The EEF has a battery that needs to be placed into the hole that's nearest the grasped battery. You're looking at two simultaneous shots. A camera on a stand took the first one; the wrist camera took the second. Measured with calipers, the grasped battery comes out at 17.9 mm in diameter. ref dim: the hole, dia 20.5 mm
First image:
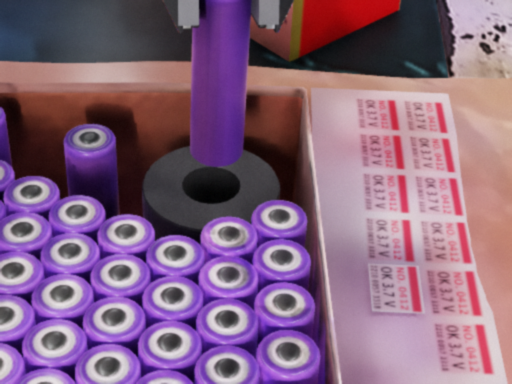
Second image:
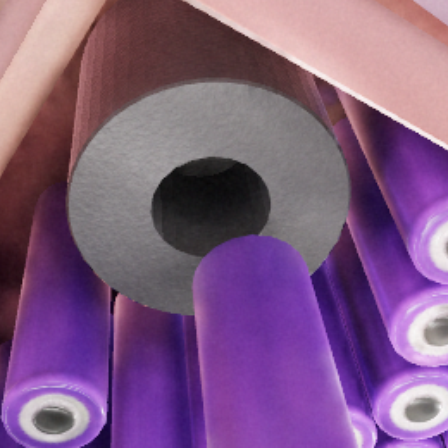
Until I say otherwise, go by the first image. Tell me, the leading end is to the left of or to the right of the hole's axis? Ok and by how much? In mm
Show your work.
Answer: Leading end at (216, 152), hole at (211, 184)
Gap along the axis ≈ 18.2 mm
Pushed straight in, it lands at (215, 193)
Its miss has a component of 4.3 px to the right
Scale that way ≈ 2.84 px/mm
Offset = 4.3 / 2.84 = 1.5 mm
Answer: right, 1.5 mm
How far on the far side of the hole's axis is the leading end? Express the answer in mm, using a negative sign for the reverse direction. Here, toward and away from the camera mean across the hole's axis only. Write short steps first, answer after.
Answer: The first image: leading end at (216, 152), hole at (211, 184)
The second image: leading end at (250, 279), hole at (211, 208)
Let g be the gap along the axis, d the offset away from the first image's camera, and s the offset to the right in the first image
s ≈ 1.5 mm
In the first image it looks 11.2 mm out along the axis: 0.77 g + 0.63 d = 11.2
In the second image it looks 11.6 mm out along the axis: 0.57 g - 0.52 d - 0.64 s = 11.6
Solving: g = 18.1 mm, d = -4.3 mm
Answer: -4.3
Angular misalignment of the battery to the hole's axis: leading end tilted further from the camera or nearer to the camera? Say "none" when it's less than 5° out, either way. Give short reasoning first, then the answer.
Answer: If it were straight, the battery would be seen about 52° from end-on
It's seen about 53° from end-on
Its tail end leans 53 - 52 = 1° further from the camera, so its leading end points nearer to the camera
Answer: none
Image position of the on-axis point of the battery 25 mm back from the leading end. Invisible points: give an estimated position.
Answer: (218, 90)
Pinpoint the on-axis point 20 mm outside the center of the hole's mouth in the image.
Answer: (212, 139)
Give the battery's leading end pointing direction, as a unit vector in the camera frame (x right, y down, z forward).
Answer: [-0.06, 0.78, 0.63]
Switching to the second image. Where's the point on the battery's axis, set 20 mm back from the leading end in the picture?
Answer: (267, 370)
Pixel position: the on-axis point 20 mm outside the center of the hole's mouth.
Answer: (221, 282)
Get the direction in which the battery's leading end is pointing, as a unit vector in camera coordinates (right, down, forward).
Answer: [-0.12, -0.51, 0.85]
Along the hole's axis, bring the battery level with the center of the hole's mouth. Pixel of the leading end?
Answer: (237, 212)
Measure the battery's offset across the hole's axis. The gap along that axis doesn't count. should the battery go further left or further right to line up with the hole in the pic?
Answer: further left
